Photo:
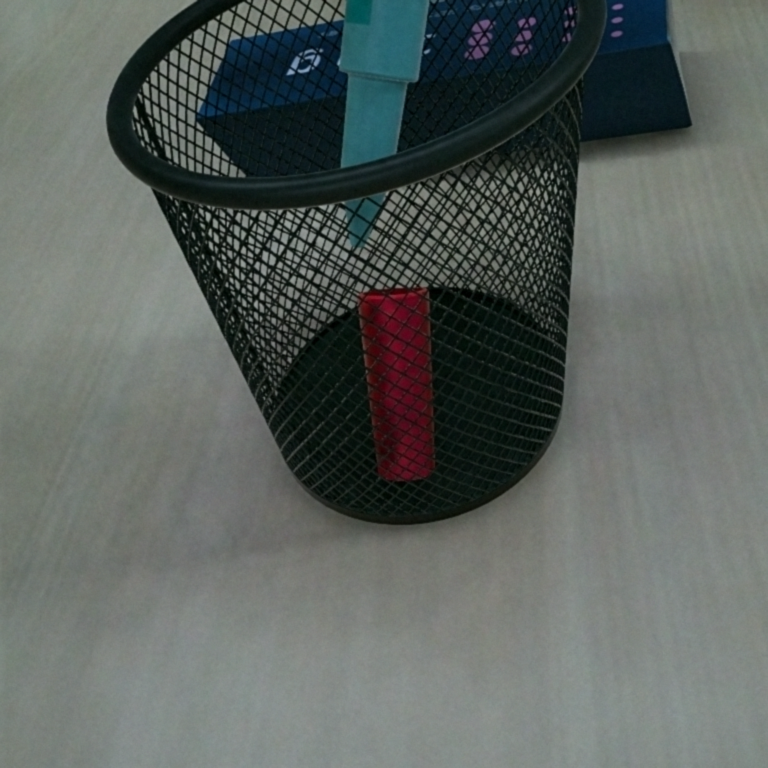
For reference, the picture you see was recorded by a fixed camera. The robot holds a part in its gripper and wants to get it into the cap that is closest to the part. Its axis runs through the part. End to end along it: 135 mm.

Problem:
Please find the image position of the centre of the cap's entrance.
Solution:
(392, 291)
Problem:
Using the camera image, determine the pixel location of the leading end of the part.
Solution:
(357, 246)
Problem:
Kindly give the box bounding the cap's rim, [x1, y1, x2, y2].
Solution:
[362, 287, 422, 295]
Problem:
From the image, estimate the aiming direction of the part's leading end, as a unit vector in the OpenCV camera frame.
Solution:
[-0.13, 0.91, 0.38]
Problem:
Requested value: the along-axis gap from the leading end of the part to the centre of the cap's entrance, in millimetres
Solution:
11.1
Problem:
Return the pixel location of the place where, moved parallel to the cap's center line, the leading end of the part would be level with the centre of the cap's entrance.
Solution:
(361, 296)
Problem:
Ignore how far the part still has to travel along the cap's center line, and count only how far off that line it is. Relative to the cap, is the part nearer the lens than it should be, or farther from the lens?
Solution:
Nearer
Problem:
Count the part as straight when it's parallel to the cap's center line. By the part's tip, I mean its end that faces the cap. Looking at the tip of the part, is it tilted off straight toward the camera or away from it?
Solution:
Away
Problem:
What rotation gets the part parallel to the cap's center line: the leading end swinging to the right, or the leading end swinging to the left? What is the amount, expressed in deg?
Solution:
12° right
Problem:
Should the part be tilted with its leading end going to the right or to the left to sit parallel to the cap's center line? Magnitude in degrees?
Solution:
12° right
